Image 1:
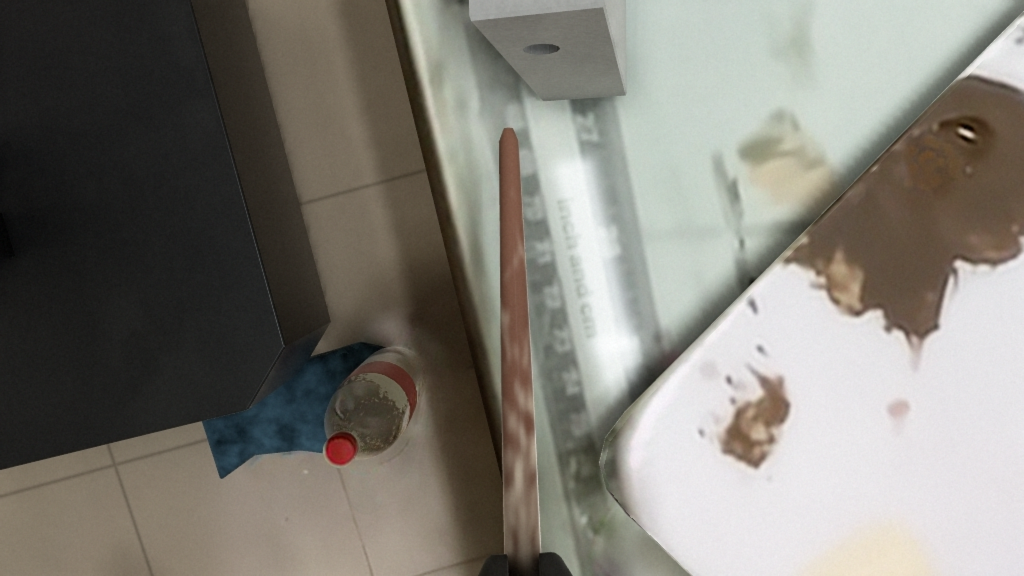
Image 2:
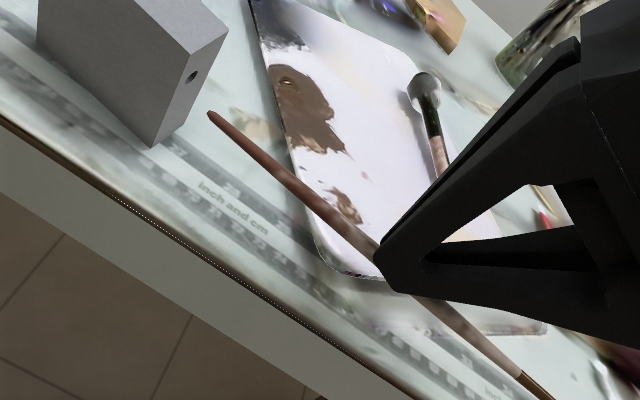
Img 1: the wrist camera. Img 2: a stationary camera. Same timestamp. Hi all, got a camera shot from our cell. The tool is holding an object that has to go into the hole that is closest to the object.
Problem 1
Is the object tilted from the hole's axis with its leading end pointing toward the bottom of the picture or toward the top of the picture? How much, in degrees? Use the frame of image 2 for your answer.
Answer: Down, 3°

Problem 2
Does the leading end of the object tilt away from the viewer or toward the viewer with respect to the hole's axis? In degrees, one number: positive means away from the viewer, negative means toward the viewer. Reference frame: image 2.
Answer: +2

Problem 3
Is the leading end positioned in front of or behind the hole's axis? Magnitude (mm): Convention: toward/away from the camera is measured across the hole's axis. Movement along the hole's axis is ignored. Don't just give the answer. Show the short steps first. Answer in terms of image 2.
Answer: Image 2: leading end at (208, 112), hole at (191, 77)
Image 1: leading end at (508, 128), hole at (541, 49)
Let g be the gap along the axis, d the offset away from image 2's camera, and s the offset downward in image 2
s ≈ 4.2 mm
In image 2 it looks 10.6 mm out along the axis: 0.96 g + 0.27 d = 10.6
In image 1 it looks -5.5 mm across the axis (right is positive): 0.74 d - 0.67 s = -5.5
Solving: g = 12.1 mm, d = -3.6 mm
=> In front, 3.6 mm
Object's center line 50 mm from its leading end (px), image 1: (518, 438)
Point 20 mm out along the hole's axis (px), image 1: (543, 177)
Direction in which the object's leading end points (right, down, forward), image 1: [-0.03, -1.00, -0.01]
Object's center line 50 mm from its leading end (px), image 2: (330, 215)
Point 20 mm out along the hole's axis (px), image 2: (237, 121)
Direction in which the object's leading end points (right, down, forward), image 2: [-0.76, -0.65, -0.02]
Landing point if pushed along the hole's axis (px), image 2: (179, 85)
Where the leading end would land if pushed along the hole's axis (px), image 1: (506, 51)

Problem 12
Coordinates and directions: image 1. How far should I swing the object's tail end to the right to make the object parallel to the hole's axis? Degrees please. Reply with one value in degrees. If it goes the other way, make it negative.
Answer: -1
